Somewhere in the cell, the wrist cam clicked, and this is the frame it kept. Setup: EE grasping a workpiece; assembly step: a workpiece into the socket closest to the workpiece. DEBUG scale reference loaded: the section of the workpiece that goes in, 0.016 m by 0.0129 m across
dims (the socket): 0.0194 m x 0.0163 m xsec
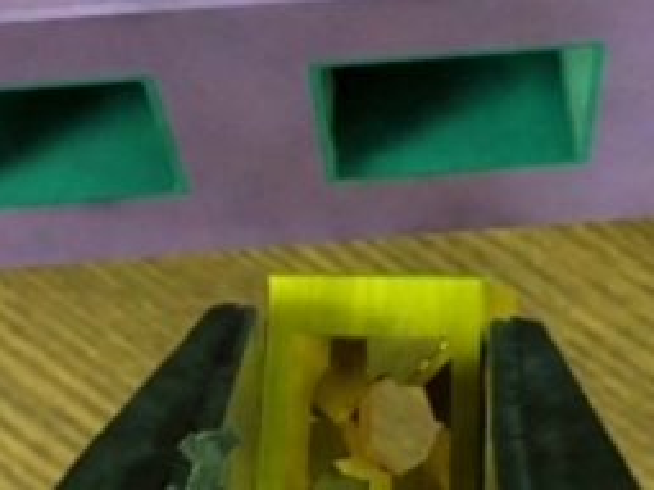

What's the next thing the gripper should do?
Swing the workpiece's back end 6 degrees right and 20 degrees to the near side, pivoting on its leading end. Twist it 12 degrees clockwise, as seen from its back end. Move the workpiece 5.5 mm right and 8.8 mm to the near side. Then push it straight in.
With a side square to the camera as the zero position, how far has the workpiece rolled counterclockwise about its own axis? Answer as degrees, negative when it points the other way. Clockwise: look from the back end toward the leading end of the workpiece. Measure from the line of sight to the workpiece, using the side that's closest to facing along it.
+14
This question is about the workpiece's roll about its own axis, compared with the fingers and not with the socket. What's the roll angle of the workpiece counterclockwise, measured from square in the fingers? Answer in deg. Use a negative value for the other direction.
+12
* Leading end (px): x=396, y=279
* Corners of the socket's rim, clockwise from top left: x=318, y=67, x=594, y=46, x=579, y=160, x=335, y=179
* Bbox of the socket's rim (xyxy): [318, 46, 594, 179]
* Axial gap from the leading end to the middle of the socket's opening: 8.3 mm
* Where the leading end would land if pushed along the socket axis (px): x=390, y=179
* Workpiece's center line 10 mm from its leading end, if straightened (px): x=404, y=413
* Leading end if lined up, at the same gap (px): x=467, y=219
